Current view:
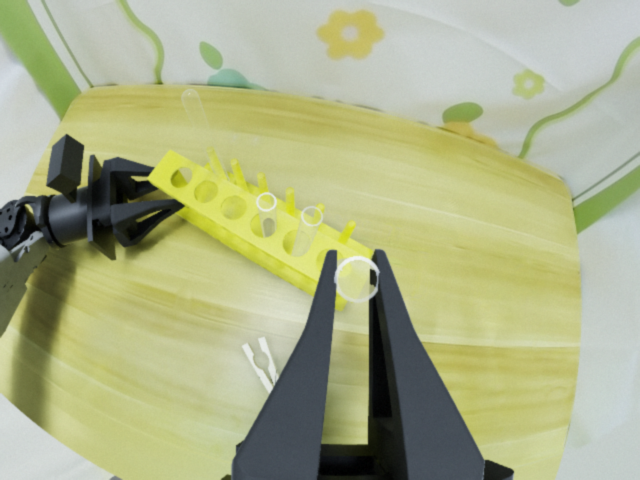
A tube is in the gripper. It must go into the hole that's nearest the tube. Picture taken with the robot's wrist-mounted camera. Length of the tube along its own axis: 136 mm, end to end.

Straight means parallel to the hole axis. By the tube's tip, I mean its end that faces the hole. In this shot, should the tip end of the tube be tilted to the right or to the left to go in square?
It should be tilted to the left.
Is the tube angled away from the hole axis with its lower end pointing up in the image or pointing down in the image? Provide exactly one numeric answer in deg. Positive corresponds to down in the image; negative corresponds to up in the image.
-13
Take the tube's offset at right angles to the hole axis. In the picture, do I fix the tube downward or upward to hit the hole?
Fix it upward in the picture.
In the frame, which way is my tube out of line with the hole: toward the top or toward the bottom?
bottom
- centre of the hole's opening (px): (330, 262)
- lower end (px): (342, 267)
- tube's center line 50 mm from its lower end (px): (345, 270)
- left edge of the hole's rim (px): (316, 261)
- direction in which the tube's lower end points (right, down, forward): [0.04, 0.07, 1.00]
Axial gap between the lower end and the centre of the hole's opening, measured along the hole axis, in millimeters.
Unclear when looking along the axis: roughly 0 to 23 mm. A side view would help.
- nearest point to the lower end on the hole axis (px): (331, 259)
